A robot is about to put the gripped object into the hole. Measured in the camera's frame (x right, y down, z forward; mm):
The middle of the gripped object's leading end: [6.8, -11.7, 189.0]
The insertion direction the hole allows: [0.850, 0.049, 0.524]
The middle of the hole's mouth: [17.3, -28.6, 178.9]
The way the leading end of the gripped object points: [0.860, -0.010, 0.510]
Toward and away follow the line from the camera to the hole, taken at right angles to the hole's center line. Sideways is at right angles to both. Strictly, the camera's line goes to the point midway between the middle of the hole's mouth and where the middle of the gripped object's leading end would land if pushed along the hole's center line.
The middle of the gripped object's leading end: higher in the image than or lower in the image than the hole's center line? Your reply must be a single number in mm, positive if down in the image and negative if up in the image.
19.2
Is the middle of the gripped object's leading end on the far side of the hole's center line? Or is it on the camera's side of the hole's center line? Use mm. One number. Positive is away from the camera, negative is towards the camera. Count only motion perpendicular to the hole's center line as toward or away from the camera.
11.1
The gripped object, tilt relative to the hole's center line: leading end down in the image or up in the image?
up
